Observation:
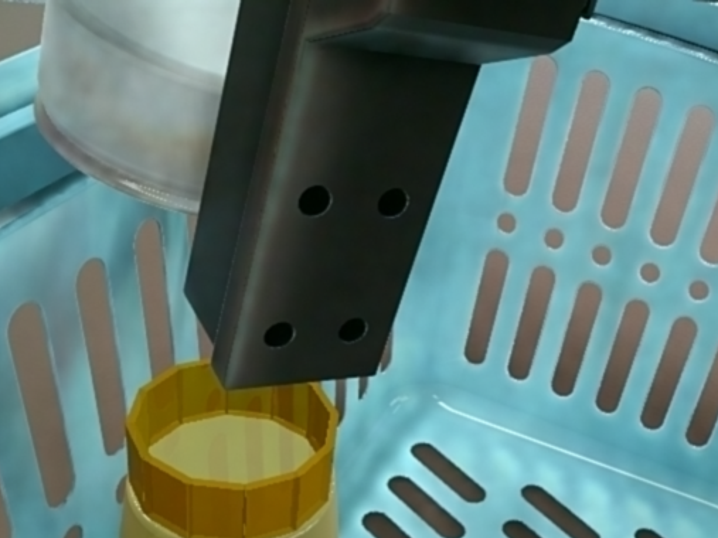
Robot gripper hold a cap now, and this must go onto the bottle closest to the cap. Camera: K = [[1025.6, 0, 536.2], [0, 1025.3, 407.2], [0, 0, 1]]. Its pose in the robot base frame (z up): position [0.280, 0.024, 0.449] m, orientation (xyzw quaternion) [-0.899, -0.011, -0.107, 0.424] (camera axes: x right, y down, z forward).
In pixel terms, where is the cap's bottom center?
[199, 142]

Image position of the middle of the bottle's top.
[235, 418]

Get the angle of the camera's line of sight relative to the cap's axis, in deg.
64 degrees

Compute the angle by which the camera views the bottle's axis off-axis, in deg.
49 degrees

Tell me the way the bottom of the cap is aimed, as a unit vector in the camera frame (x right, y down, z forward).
[-0.36, 0.75, 0.55]

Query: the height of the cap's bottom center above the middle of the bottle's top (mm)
48.6 mm

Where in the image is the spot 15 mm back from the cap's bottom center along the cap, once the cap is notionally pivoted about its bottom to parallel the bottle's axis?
[199, 28]

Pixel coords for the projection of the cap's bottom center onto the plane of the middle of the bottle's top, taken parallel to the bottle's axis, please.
[199, 422]

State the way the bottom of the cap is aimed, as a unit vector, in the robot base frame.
[-0.16, -0.03, -0.99]

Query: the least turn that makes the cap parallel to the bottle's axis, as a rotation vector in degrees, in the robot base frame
[2, -9, 0]

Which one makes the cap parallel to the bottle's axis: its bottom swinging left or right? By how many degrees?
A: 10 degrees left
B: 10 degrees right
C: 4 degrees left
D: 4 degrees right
B

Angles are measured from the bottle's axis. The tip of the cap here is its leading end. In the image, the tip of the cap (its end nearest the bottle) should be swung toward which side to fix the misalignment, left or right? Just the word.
right

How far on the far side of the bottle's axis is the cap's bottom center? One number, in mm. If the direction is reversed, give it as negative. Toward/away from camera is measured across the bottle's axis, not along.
-1.2

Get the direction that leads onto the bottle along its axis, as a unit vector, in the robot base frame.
[0.00, 0.00, -1.00]

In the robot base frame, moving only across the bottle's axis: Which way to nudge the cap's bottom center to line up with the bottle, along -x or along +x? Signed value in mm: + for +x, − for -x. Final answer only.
5.2
